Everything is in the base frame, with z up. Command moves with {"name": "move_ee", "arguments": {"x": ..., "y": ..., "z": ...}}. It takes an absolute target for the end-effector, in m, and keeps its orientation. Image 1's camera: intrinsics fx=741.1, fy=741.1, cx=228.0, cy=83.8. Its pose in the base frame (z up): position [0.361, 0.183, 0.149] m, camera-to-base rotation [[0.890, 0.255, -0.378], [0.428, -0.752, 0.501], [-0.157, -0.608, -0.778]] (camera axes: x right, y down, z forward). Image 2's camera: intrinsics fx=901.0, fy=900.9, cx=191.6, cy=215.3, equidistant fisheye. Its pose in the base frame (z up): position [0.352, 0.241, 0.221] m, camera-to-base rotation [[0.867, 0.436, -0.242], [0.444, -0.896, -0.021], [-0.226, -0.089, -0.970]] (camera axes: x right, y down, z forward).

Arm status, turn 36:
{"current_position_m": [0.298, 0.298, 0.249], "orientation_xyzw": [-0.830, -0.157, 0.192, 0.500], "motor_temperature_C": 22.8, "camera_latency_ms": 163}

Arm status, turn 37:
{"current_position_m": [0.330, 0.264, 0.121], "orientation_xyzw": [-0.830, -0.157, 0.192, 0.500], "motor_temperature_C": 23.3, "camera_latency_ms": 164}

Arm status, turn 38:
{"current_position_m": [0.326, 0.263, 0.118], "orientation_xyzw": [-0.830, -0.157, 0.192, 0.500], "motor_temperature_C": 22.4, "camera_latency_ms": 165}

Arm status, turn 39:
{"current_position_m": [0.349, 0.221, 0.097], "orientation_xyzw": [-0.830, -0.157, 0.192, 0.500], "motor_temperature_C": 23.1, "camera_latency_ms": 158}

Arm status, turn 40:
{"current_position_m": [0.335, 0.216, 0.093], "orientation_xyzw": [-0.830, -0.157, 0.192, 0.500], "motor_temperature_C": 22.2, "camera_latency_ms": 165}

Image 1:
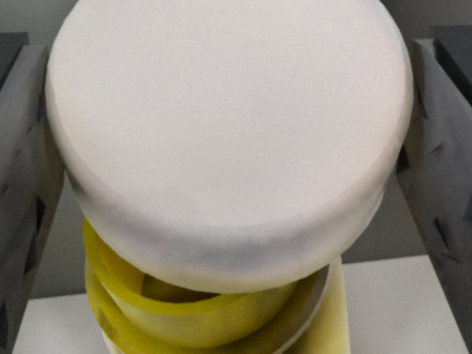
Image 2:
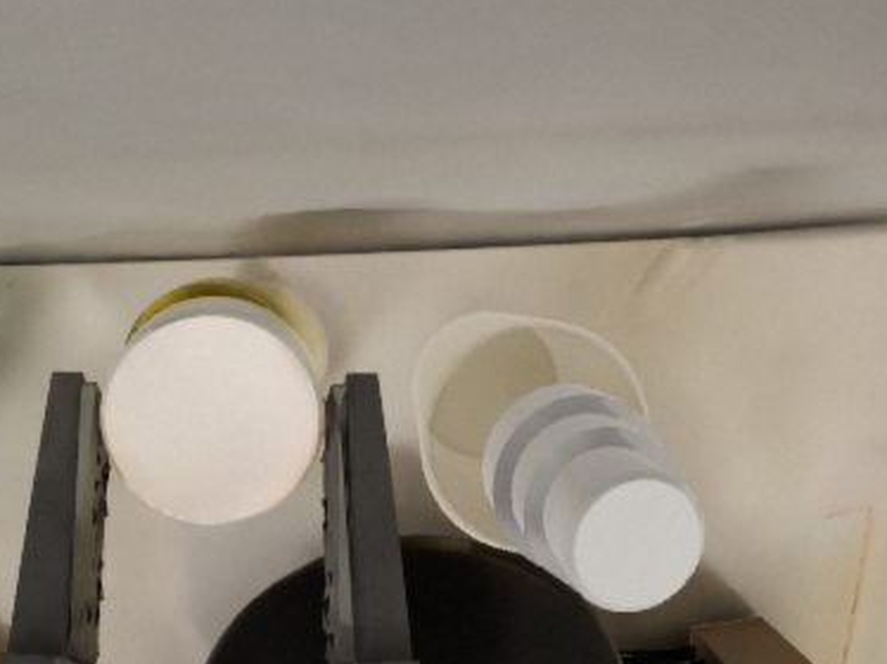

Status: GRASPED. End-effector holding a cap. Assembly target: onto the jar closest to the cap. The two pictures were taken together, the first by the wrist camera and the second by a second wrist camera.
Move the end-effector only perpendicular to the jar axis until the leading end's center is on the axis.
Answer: {"name": "move_ee", "arguments": {"x": 0.328, "y": 0.214, "z": 0.093}}

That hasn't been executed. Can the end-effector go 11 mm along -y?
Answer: {"name": "move_ee", "arguments": {"x": 0.335, "y": 0.205, "z": 0.093}}
